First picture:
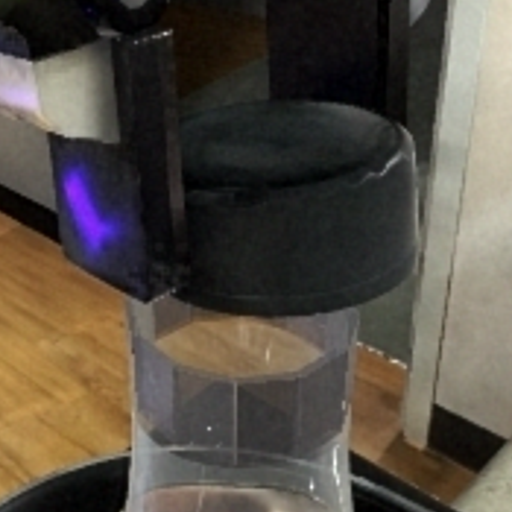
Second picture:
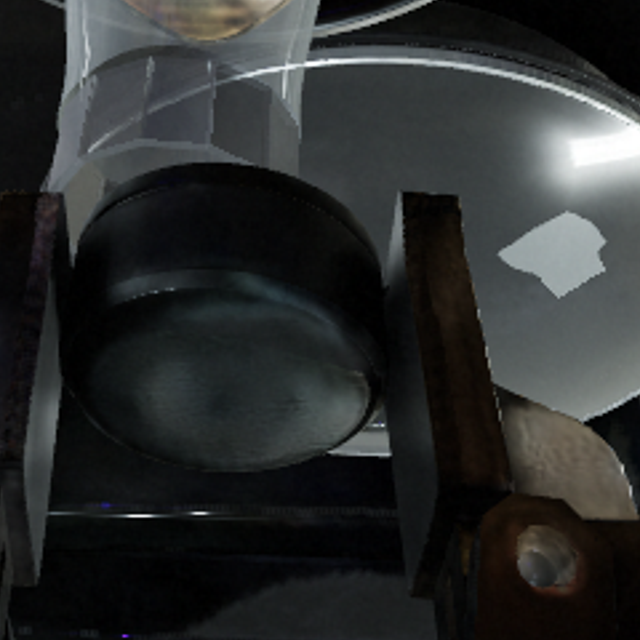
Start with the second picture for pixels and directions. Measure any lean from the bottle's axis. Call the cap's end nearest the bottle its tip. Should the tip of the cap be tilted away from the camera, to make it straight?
No

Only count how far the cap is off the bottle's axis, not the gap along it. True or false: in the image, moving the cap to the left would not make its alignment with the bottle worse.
True

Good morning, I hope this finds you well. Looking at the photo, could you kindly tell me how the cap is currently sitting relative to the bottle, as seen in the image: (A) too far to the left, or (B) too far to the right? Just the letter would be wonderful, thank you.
B

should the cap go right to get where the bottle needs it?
no
